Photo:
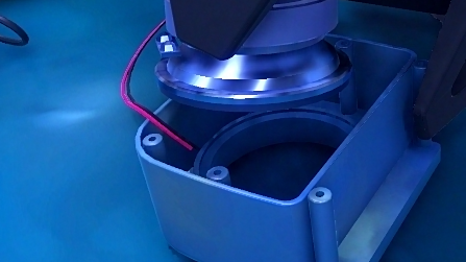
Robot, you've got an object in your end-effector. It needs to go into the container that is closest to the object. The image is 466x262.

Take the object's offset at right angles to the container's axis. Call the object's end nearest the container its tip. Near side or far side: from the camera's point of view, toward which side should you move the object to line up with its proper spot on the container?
Far side
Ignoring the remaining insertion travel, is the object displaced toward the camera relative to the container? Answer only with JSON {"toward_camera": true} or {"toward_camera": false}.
{"toward_camera": true}
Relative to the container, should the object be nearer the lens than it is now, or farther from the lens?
Farther
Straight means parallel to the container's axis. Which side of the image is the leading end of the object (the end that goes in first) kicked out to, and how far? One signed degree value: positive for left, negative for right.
6.2°
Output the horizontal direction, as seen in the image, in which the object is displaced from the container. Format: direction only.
left
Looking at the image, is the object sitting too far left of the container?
Yes
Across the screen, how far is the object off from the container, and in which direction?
4.8 mm to the left
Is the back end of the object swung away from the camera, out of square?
Yes
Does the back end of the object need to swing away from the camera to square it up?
No
